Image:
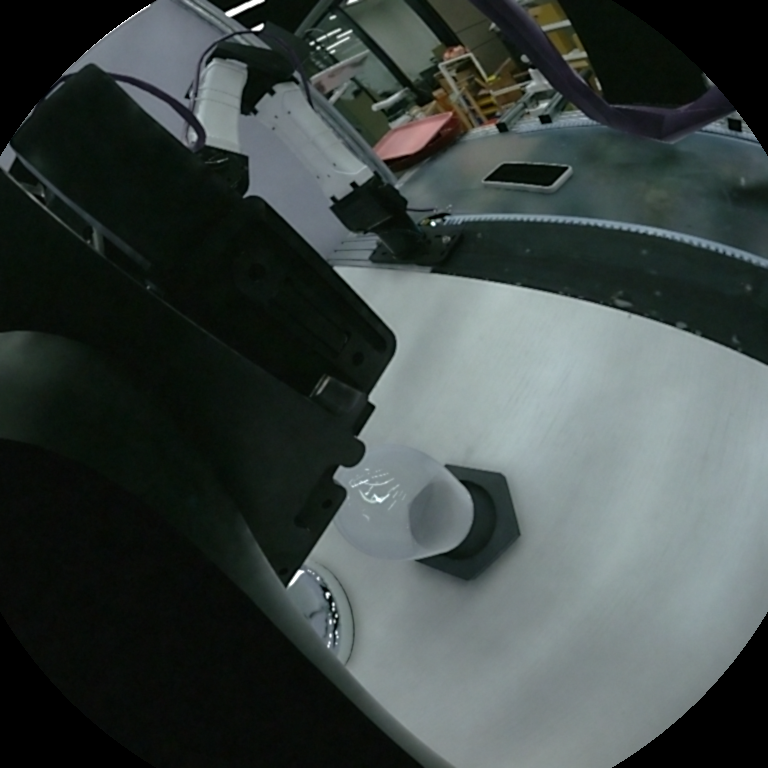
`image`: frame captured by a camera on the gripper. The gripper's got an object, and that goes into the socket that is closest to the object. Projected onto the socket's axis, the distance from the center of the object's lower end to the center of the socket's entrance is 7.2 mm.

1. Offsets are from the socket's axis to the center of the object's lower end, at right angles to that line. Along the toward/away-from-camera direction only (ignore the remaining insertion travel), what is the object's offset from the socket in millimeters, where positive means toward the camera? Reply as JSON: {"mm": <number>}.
{"mm": -13.6}

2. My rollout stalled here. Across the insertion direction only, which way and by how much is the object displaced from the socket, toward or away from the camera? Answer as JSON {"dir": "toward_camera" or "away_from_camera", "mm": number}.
{"dir": "away_from_camera", "mm": 13.6}

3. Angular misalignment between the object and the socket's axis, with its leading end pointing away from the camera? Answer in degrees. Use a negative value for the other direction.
-2.8

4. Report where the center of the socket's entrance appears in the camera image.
(456, 519)

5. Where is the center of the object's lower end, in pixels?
(438, 515)

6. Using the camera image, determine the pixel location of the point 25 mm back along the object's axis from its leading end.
(421, 510)

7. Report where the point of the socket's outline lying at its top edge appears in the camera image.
(467, 480)

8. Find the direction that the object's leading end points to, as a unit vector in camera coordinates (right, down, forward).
[0.63, 0.47, 0.62]

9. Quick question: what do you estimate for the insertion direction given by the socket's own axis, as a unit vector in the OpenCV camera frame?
[0.60, 0.46, 0.66]

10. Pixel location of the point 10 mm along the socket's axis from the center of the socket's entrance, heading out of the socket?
(451, 518)

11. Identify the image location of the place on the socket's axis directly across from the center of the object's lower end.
(452, 518)

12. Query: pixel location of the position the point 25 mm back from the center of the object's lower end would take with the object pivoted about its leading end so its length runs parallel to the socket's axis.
(422, 511)

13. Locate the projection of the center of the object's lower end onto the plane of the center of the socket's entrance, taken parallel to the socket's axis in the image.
(442, 516)
